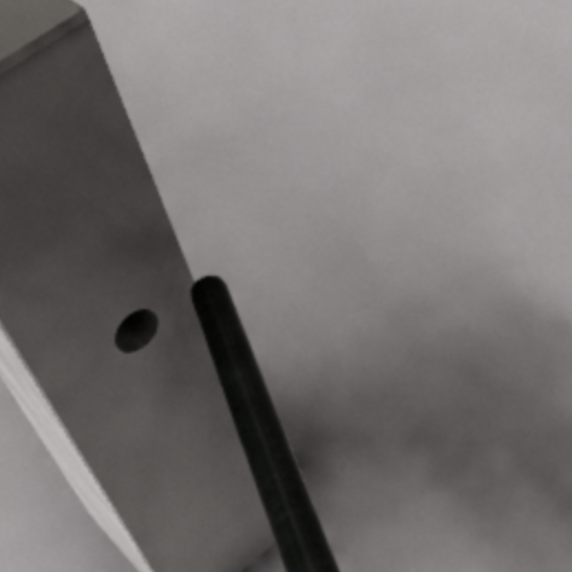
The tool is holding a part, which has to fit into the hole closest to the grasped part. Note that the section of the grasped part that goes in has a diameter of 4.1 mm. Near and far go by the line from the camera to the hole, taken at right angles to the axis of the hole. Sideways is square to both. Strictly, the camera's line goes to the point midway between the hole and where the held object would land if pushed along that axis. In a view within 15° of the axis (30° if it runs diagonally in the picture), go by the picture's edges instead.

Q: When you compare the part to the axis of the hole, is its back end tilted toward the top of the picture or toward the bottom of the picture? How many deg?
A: Down, 21°
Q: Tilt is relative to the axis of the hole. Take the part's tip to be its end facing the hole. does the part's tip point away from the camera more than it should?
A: yes
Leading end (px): (206, 284)
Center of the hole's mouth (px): (136, 331)
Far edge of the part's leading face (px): (215, 294)
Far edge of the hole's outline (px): (149, 341)
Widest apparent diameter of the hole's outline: 51 px
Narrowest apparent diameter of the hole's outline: 34 px
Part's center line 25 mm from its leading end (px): (276, 474)
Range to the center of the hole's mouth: 12.4 cm
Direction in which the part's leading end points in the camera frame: [-0.30, -0.67, 0.68]
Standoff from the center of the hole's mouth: 4.1 mm
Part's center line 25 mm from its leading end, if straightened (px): (368, 420)
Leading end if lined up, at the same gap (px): (158, 351)
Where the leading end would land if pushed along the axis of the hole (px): (183, 265)
